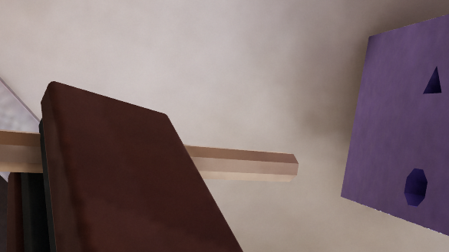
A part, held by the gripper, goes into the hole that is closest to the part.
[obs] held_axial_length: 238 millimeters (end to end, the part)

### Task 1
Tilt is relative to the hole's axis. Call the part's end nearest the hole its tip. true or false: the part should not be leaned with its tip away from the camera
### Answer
true

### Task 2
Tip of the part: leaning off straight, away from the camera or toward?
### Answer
Away

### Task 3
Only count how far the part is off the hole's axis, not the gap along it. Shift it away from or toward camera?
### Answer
Toward

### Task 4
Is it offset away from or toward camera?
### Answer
Away

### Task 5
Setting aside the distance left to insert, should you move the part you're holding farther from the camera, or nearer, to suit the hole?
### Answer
Nearer

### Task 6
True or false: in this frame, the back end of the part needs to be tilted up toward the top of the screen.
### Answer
True

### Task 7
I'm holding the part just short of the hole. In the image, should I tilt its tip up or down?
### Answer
Down
